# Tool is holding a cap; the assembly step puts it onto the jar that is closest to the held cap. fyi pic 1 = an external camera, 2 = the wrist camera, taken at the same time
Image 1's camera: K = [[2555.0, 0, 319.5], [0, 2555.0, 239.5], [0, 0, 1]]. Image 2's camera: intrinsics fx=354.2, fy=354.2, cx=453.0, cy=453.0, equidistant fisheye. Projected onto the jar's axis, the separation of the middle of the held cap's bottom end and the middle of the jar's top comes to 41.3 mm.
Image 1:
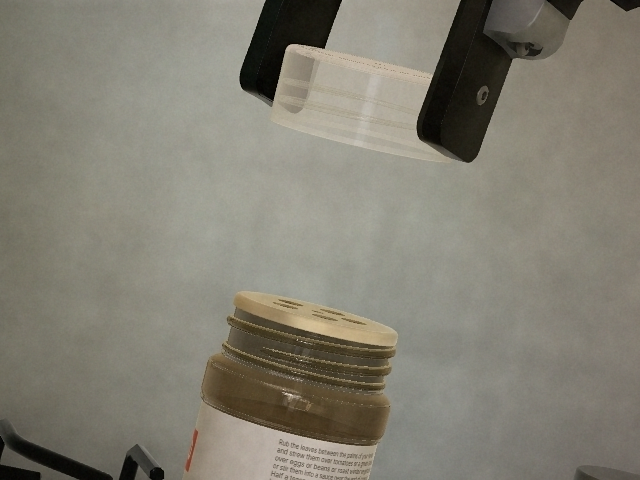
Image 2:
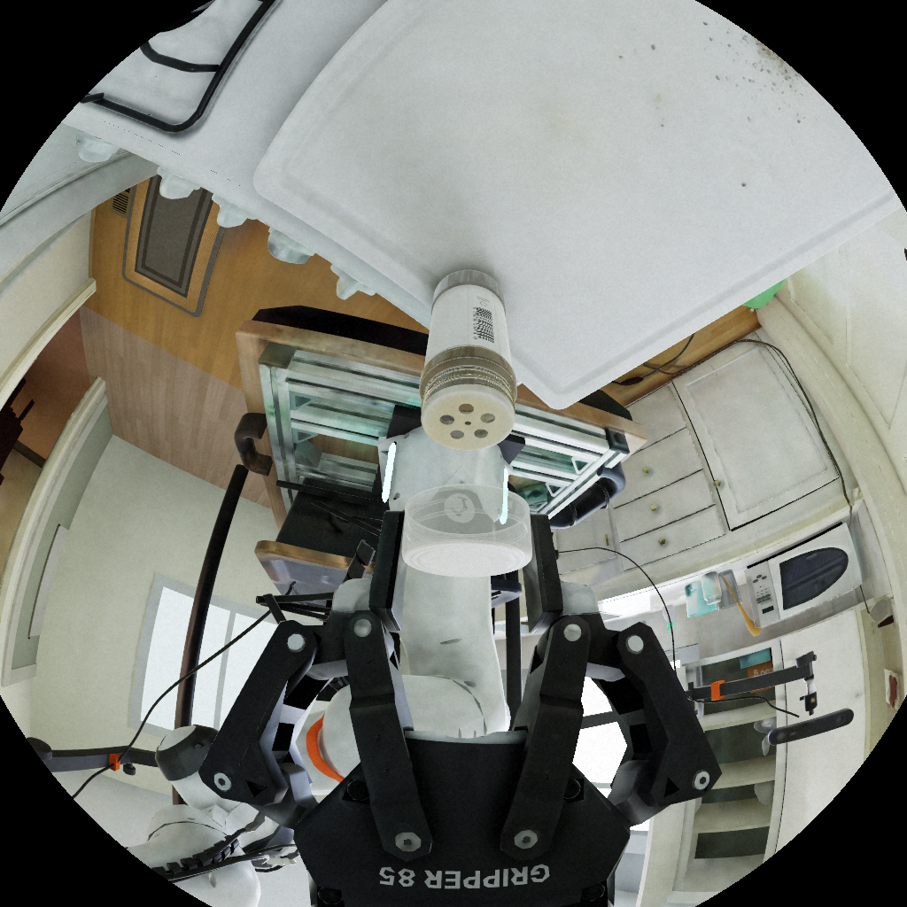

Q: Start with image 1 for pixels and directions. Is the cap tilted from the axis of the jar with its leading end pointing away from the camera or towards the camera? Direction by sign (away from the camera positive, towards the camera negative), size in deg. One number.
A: 2
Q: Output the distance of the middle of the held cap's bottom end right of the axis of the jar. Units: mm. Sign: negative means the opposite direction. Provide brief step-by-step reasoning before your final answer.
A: Leading end at [360, 140], jar at [317, 311]
Gap along the axis ≈ 41.3 mm
Pushed straight on, it lands at [316, 311]
Its miss has a component of 1.0 px left
Scale that way ≈ 4.26 px/mm
Offset = 1.0 / 4.26 = 0.2 mm
So: -0.2
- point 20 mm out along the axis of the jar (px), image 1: [339, 228]
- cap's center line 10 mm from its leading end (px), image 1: [370, 98]
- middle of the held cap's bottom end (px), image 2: [467, 513]
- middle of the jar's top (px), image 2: [467, 423]
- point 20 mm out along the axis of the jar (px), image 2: [467, 463]
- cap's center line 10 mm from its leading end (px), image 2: [466, 539]
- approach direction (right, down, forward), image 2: [0.02, -0.81, 0.59]
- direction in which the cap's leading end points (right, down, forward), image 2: [0.03, -0.84, 0.55]
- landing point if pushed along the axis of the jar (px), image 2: [467, 423]
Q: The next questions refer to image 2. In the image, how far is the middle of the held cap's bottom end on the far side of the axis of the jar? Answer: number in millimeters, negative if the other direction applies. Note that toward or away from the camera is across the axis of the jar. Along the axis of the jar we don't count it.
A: 0.0
